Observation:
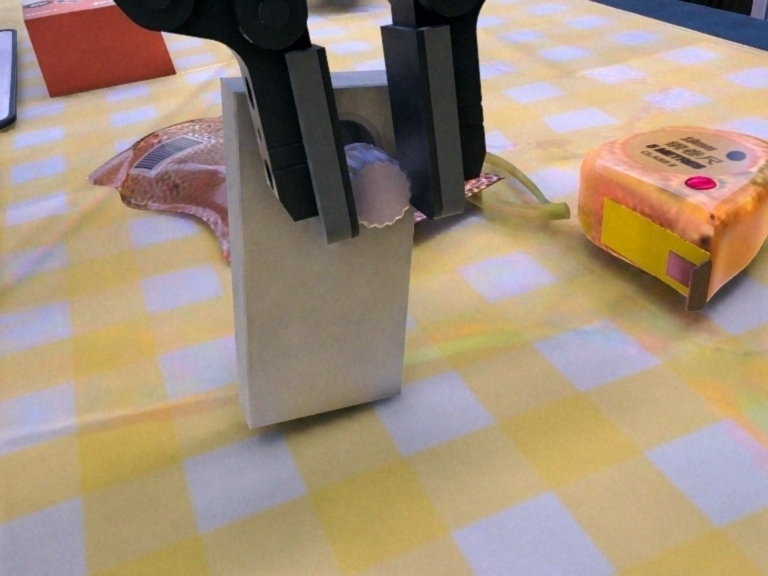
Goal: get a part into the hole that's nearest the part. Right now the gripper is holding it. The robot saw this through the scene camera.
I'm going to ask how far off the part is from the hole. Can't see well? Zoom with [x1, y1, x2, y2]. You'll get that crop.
[260, 70, 430, 240]
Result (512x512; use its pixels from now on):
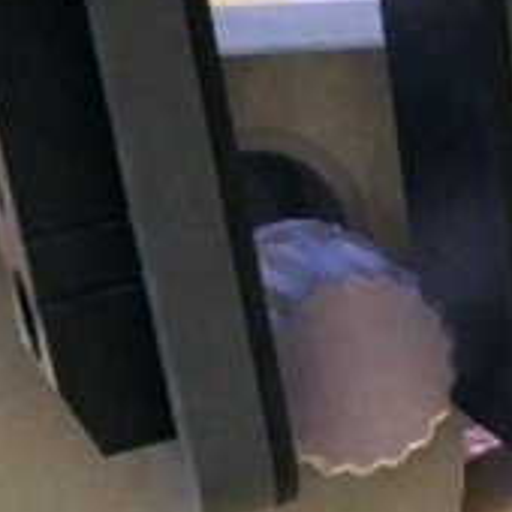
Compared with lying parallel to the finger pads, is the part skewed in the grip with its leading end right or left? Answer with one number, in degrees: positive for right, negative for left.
0
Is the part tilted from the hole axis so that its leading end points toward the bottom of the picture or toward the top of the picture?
Down
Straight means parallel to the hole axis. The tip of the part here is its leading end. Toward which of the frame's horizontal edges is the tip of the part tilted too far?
Toward the bottom edge
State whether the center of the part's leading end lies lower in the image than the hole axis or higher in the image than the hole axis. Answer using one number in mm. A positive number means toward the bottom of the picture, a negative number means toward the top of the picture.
2.6
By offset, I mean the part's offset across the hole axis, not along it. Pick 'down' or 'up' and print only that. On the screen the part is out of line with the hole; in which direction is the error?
down
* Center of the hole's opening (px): (245, 262)
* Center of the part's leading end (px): (299, 333)
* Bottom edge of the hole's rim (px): (248, 369)
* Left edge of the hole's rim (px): (135, 279)
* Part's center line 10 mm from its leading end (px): (335, 356)
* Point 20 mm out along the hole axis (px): (343, 355)
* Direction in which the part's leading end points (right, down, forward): [-0.29, -0.29, 0.91]
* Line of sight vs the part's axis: 18 degrees
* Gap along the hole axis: 9.2 mm
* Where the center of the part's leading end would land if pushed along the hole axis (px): (256, 292)
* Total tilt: 13 degrees
